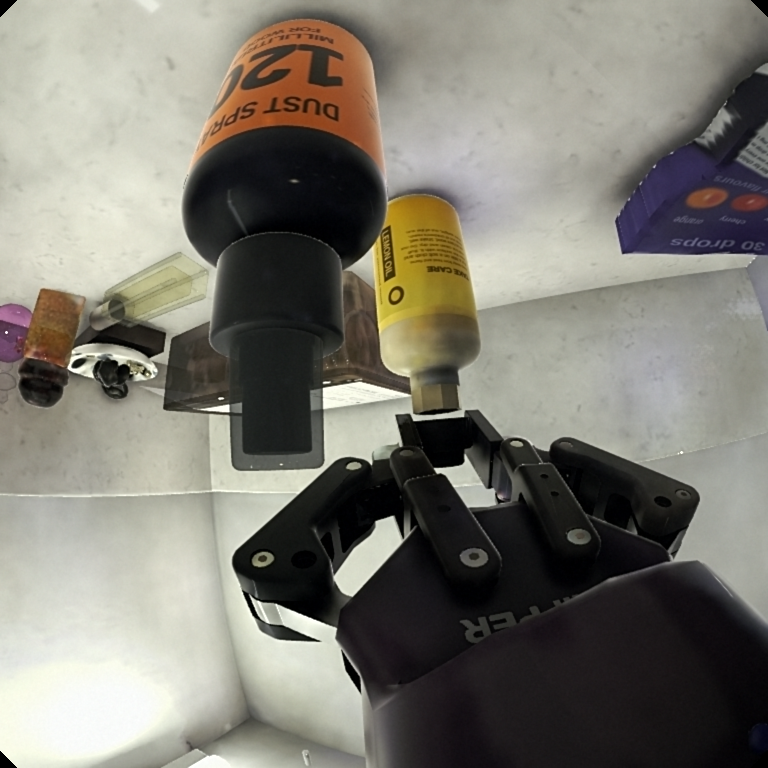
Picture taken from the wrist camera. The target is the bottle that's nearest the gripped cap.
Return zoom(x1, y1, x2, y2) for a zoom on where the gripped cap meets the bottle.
zoom(380, 400, 480, 500)
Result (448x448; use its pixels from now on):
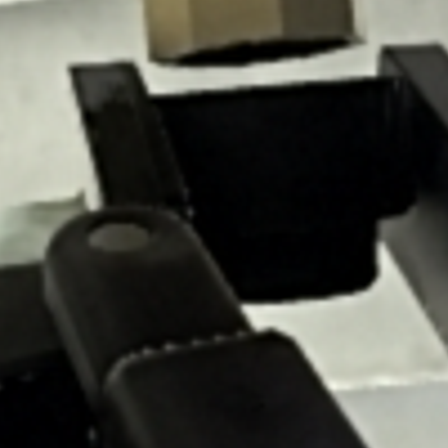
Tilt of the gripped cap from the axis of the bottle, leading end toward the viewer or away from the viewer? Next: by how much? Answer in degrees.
5° toward
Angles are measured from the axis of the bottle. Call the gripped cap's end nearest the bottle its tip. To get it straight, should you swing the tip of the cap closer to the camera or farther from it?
farther
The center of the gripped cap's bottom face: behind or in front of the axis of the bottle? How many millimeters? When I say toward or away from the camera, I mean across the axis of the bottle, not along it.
Unclear from this view: probably between 7.0 mm in front and 9.0 mm behind. A closer look or another angle would help.
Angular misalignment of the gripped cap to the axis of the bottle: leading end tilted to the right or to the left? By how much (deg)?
1° right
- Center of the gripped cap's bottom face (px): (269, 86)
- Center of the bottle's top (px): (259, 52)
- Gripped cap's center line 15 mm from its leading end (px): (280, 237)
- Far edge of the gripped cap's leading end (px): (269, 88)
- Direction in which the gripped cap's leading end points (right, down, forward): [-0.07, -0.99, 0.12]
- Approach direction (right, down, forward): [-0.08, -0.97, 0.21]
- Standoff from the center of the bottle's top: 3.3 mm
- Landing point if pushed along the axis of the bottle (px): (265, 52)
